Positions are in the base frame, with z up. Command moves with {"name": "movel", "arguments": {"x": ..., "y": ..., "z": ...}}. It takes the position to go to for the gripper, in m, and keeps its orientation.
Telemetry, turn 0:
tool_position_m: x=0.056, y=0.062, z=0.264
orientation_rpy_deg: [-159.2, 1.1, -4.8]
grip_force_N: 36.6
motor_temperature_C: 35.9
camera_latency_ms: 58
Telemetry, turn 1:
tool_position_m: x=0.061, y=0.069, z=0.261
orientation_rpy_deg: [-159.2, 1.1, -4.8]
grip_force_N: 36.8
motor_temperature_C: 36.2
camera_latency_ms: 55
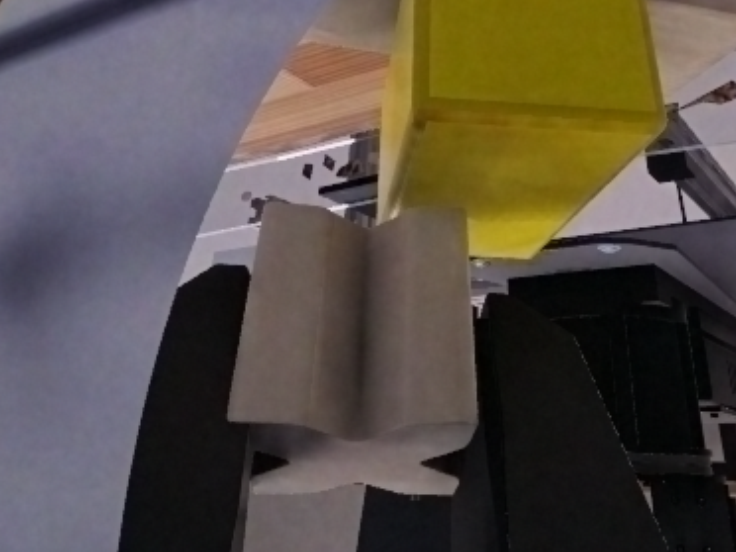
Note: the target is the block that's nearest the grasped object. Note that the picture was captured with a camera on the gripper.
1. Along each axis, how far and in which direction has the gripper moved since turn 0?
x=0.005, y=0.007, z=-0.003
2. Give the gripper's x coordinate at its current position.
0.061
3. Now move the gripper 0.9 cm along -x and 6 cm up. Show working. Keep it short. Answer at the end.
Now at x=0.061, y=0.069, z=0.261
Move by x=-0.009, y=0.000, z=0.060
x: 0.061 - 0.009 = 0.052
y: 0.069 + 0.000 = 0.069
z: 0.261 + 0.060 = 0.321
Answer: {"name": "movel", "arguments": {"x": 0.052, "y": 0.069, "z": 0.321}}
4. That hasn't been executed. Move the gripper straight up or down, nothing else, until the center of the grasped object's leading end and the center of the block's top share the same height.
{"name": "movel", "arguments": {"x": 0.061, "y": 0.069, "z": 0.253}}
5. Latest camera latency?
55 ms
